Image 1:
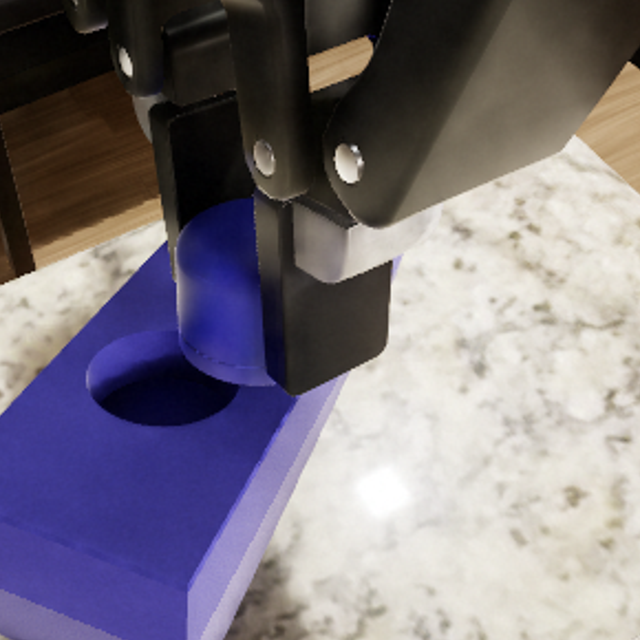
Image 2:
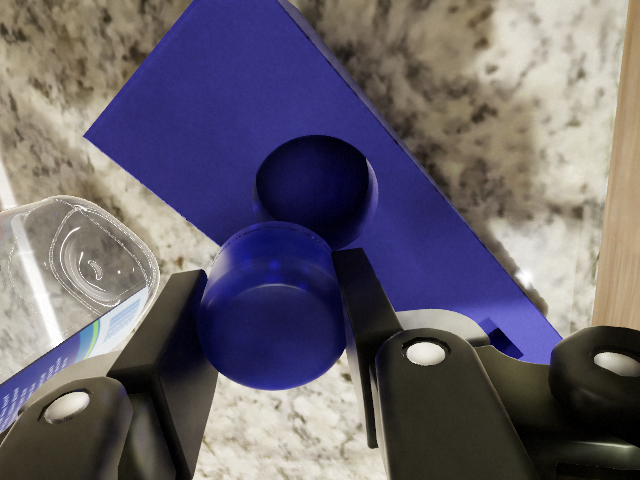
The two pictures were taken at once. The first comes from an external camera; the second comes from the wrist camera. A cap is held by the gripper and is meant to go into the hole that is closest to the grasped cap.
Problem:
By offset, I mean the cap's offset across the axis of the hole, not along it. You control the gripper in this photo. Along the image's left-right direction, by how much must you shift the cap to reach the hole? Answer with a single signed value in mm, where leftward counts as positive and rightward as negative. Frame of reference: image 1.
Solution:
+18.5 mm
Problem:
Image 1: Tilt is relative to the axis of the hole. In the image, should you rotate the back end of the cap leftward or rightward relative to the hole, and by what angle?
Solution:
Rightward, 4°
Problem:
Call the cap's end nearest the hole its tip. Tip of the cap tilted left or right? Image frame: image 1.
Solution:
Right
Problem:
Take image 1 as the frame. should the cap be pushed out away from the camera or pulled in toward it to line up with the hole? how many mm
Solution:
pushed out away from the camera, 2.7 mm
